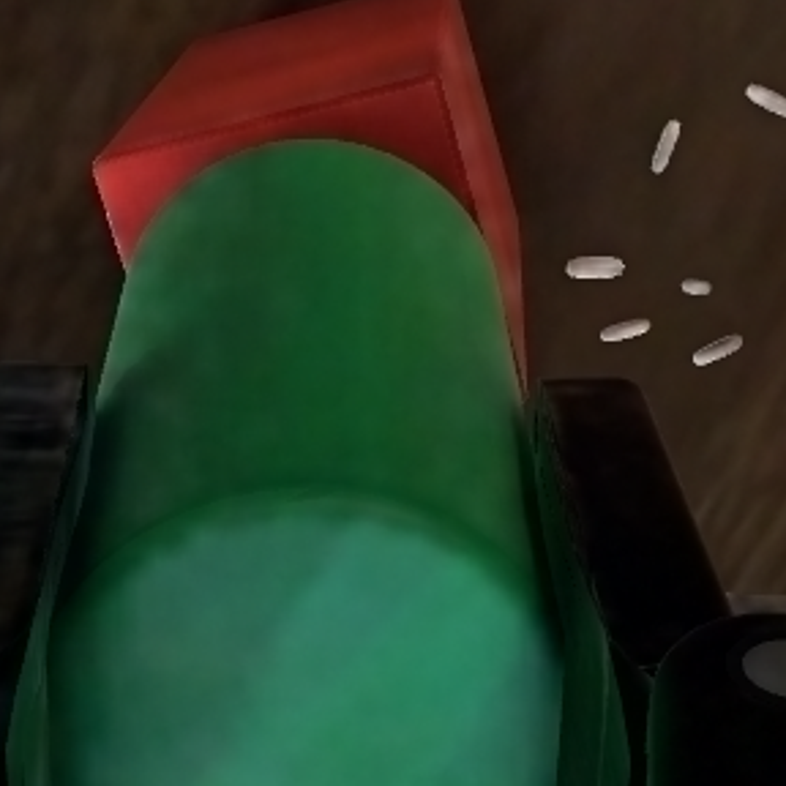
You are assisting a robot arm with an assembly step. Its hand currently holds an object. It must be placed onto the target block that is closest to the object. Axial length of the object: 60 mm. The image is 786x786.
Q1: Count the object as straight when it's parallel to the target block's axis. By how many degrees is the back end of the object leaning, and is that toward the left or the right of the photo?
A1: 5.7°, toward the right.
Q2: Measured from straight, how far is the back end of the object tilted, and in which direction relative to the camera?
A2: 5.3°, away from the camera
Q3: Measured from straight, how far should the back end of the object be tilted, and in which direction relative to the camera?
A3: 5.3°, toward the camera
